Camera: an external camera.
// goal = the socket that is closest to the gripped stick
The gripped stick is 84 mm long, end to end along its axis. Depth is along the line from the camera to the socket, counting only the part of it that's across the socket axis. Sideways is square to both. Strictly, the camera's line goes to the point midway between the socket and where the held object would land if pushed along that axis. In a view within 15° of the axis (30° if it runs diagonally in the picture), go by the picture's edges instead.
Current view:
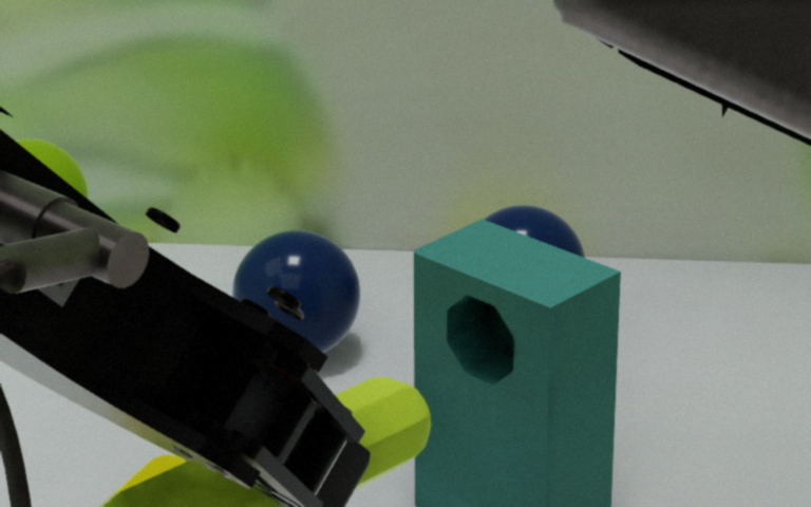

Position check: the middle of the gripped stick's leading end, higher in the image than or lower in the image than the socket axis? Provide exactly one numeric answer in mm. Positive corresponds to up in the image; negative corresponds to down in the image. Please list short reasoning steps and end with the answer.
Leading end at [407, 412], socket at [479, 340]
Gap along the axis ≈ 28.1 mm
Pushed straight in, it lands at [495, 365]
Its miss has a component of 30.0 px down in the image
Scale that way ≈ 4.56 px/mm
Offset = 30.0 / 4.56 = 6.6 mm
=> -6.6

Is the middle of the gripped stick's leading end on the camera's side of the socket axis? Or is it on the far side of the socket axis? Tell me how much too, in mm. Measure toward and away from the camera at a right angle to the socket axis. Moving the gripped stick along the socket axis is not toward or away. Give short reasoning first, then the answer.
Leading end at [407, 412], socket at [479, 340]
Gap along the axis ≈ 28.1 mm
Pushed straight in, it lands at [495, 365]
Its miss has a component of 1.6 px towards the camera
Scale that way ≈ 3.02 px/mm
Offset = 1.6 / 3.02 = 0.5 mm
=> 0.5 mm to the camera's side

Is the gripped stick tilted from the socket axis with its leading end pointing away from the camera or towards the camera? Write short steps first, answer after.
If it were straight, the gripped stick would be seen about 51° from end-on
It's seen about 47° from end-on
Its tail end leans 51 - 47 = 4° towards the camera, so its leading end points away from the camera
=> away

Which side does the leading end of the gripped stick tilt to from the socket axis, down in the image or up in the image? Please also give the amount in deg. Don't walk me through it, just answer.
2 degrees down

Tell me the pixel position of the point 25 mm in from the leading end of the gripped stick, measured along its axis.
[326, 451]

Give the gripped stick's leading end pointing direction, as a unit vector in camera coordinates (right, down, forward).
[0.66, -0.26, 0.70]

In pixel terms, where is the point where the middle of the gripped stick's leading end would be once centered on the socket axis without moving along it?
[391, 385]
